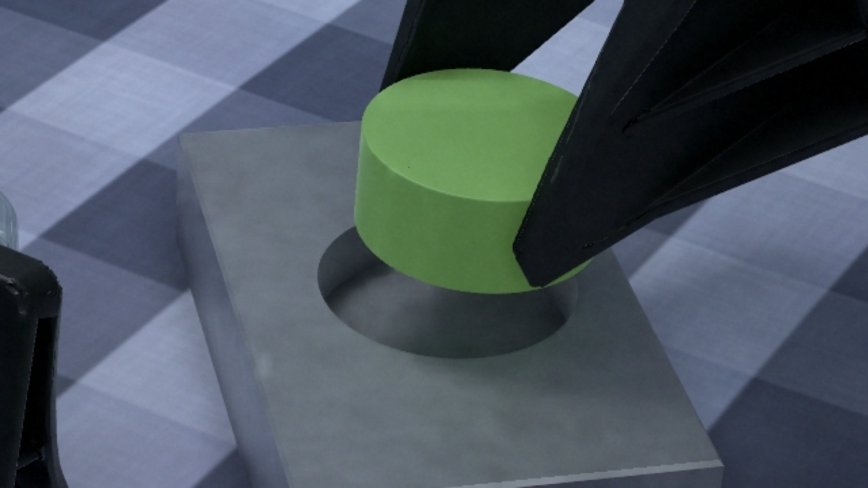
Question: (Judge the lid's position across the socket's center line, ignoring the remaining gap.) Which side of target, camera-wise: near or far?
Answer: Near.
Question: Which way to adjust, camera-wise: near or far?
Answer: Far.
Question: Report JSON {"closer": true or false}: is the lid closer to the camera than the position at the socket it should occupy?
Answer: {"closer": true}
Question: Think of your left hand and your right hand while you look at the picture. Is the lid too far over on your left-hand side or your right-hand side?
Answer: It's too far over on the right-hand side.
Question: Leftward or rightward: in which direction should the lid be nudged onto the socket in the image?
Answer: Leftward
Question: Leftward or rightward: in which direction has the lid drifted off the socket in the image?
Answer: Rightward
